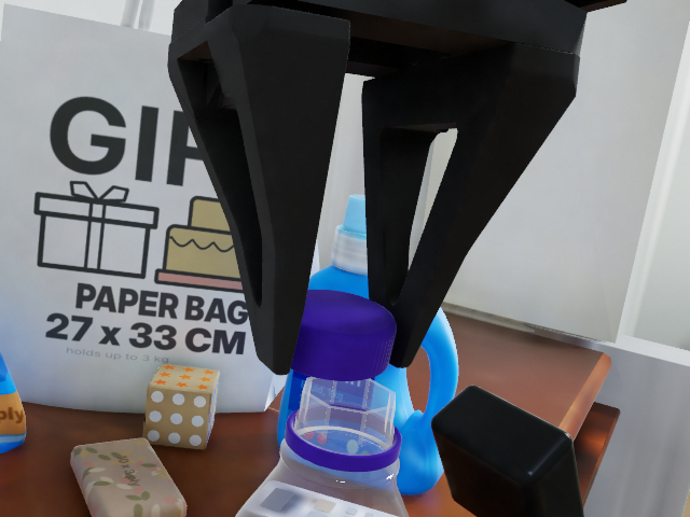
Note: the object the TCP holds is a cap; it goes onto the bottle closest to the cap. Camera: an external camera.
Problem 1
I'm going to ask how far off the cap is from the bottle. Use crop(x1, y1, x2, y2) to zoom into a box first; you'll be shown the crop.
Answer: crop(220, 230, 440, 450)
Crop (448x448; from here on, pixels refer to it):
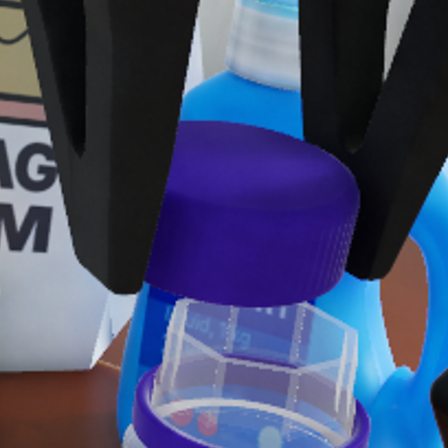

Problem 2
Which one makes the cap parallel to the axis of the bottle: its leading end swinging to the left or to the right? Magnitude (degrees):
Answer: right, 1 deg

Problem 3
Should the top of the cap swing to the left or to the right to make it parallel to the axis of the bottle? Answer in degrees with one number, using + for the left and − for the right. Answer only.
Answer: 1

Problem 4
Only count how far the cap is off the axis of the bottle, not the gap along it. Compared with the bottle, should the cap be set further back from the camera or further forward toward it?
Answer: Further forward

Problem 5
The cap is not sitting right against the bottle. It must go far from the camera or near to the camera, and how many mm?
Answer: Near to the camera, by 1 mm.

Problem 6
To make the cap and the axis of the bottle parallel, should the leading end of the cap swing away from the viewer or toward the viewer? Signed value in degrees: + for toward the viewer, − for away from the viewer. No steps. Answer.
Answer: 7

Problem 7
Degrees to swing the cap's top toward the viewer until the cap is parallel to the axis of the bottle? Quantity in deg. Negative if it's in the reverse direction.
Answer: -7

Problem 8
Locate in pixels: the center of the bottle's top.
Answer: [264, 328]

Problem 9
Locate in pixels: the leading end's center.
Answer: [223, 248]

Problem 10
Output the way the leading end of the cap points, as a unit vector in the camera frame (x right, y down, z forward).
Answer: [-0.16, 0.94, 0.30]

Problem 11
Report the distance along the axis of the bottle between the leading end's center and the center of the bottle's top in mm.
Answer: 9 mm

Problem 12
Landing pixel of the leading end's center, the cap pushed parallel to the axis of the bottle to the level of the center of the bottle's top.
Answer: [213, 316]

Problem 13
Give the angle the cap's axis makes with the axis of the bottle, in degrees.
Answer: 7 deg
